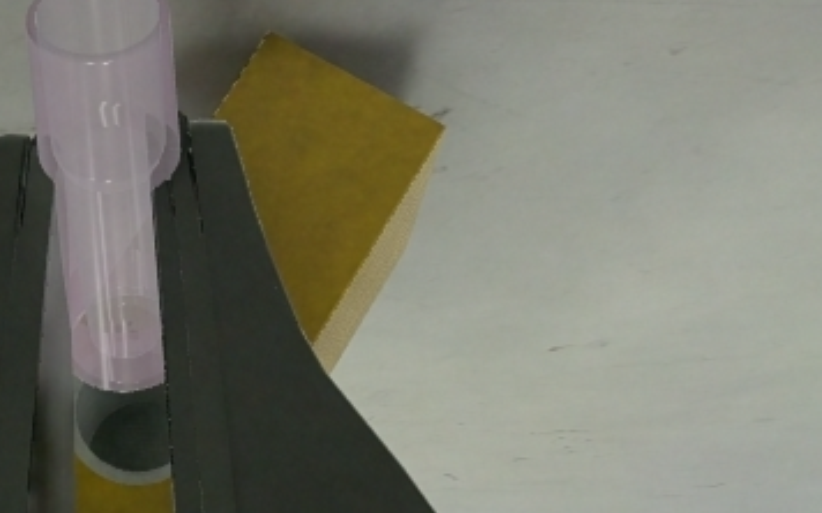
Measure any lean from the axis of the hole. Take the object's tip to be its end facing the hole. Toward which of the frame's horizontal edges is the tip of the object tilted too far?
Toward the bottom edge

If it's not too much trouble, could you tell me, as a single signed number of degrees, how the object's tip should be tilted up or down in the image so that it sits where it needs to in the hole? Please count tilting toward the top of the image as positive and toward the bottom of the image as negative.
+25°
